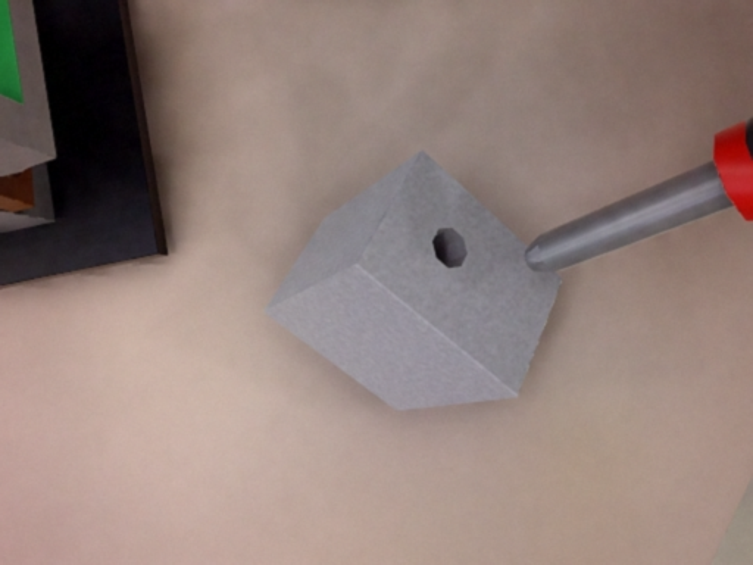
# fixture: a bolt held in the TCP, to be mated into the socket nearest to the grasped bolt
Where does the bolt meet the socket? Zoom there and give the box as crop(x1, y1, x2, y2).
crop(410, 110, 710, 410)
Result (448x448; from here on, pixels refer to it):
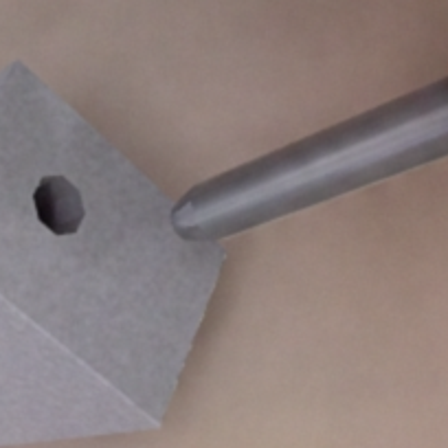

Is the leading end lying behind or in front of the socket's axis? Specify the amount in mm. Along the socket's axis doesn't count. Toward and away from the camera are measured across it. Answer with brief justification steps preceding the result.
Leading end at [180, 223], socket at [59, 205]
Gap along the axis ≈ 18.1 mm
Pushed straight in, it lands at [97, 253]
Its miss has a component of 17.0 px away from the viewer
Scale that way ≈ 4.9 px/mm
Offset = 17.0 / 4.9 = 3.5 mm
So: Behind, 3.5 mm

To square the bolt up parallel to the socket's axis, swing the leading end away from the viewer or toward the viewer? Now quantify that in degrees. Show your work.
Leading end at [180, 223]
30 mm back along its center line: [388, 140]
If it were straight, that would be at [369, 156]
The difference has a component of 28.1 px away from the viewer
At about 4.99 px/mm, that's 28.1 / 4.99 = 5.6 mm
Its rear end leans asin(5.6 / 30) = 11° that way, so its leading end points toward the viewer
So: Away, 11°

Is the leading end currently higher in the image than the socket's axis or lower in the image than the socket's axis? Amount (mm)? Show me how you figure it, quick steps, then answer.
Leading end at [180, 223], socket at [59, 205]
Gap along the axis ≈ 18.1 mm
Pushed straight in, it lands at [97, 253]
Its miss has a component of 59.2 px toward the bottom of the picture
Scale that way ≈ 6.5 px/mm
Offset = 59.2 / 6.5 = 9.1 mm
So: Lower, 9.1 mm
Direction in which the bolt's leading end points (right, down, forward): [-0.64, 0.30, 0.71]
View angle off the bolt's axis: 58°
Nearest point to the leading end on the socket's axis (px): [139, 169]
